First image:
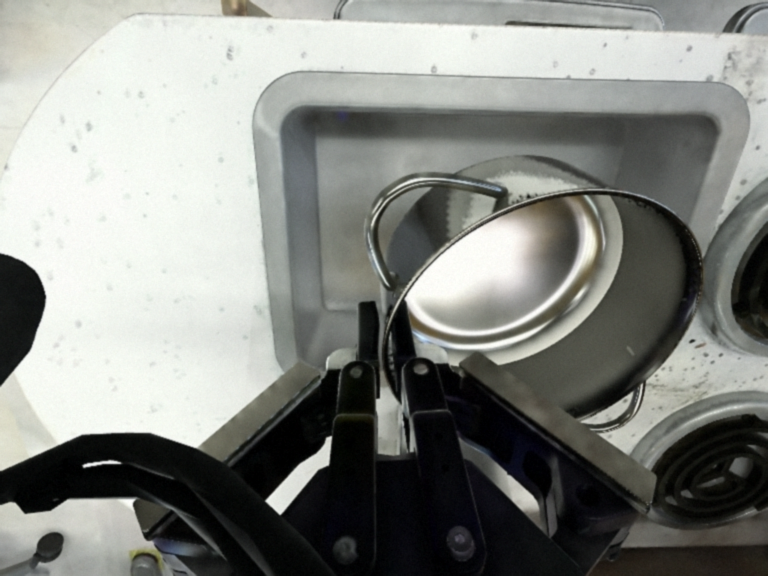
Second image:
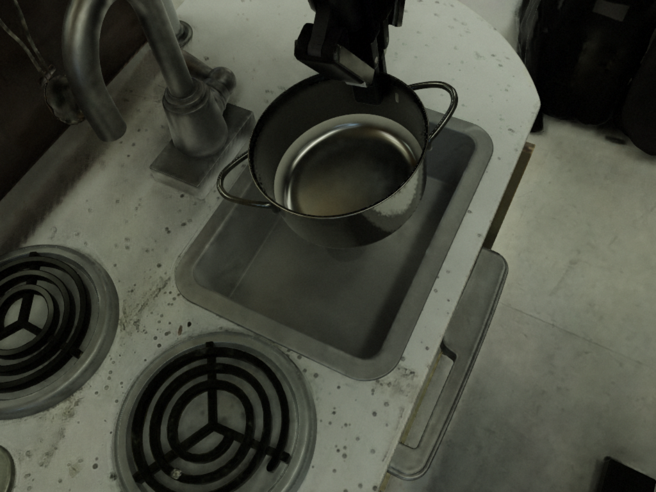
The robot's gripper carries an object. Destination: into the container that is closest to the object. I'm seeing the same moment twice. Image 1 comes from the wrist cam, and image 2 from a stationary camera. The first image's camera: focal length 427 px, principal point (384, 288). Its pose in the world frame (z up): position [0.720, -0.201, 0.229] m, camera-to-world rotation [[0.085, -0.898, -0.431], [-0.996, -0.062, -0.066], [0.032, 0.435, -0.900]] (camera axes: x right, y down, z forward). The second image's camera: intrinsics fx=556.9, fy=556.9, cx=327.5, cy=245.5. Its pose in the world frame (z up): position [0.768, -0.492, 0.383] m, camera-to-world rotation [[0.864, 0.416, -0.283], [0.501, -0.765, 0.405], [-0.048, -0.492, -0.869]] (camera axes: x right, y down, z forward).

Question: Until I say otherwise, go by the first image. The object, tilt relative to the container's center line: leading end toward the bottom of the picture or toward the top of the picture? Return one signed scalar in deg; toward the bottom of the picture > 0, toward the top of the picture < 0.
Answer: -8.7
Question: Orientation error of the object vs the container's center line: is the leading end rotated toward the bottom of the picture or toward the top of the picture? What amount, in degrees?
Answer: Up, 8.7°
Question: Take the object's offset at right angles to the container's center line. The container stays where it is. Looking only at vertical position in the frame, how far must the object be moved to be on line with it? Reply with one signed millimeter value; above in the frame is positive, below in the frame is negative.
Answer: -7.4 mm
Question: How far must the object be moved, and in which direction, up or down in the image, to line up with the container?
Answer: 7.4 mm down
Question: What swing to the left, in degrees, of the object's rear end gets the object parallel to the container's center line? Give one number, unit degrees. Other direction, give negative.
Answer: 5.3
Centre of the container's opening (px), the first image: (486, 258)
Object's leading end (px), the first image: (492, 262)
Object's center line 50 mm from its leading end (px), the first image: (531, 323)
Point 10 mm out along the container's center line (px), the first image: (490, 265)
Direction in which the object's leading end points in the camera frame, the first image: [-0.12, -0.56, 0.82]
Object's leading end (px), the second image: (351, 186)
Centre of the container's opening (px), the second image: (342, 203)
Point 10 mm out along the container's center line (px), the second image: (341, 196)
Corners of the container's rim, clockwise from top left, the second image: (318, 83), (480, 137), (374, 365), (185, 278)
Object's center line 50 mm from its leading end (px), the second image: (338, 147)
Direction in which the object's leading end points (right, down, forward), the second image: [0.22, 0.46, 0.86]
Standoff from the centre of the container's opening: 23.9 mm
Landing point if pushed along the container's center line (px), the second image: (352, 203)
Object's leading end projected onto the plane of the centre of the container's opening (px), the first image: (481, 246)
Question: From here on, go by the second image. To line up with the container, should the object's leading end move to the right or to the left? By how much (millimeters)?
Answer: Left, 8.2 mm
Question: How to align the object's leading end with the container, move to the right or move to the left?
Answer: Left
